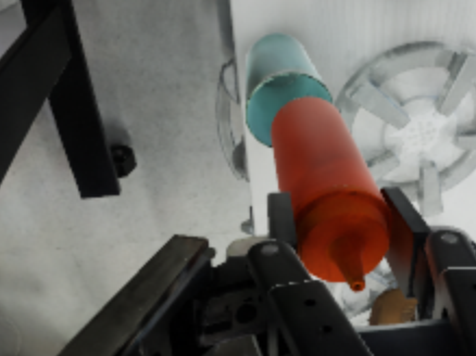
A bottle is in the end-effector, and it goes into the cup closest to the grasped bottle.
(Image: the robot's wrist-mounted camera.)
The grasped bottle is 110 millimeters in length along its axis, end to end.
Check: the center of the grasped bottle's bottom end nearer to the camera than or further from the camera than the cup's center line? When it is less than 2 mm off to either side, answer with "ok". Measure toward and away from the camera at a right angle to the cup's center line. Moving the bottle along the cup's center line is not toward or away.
Nearer
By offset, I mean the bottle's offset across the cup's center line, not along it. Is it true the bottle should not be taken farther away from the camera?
No
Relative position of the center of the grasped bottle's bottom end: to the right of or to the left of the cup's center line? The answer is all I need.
Right
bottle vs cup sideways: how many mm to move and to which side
6.0 mm, left
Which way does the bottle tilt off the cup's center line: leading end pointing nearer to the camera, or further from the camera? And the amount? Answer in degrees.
Further, 9.0 deg
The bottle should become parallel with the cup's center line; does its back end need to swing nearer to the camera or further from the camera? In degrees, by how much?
Further, 9.0 deg
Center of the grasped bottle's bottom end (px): (307, 130)
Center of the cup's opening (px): (289, 113)
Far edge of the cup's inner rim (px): (299, 147)
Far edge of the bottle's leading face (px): (315, 162)
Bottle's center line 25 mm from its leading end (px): (315, 154)
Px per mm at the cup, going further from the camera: 1.6
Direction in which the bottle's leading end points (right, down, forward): [-0.05, -0.45, 0.89]
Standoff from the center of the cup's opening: 34.0 mm
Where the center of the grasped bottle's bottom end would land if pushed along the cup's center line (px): (297, 95)
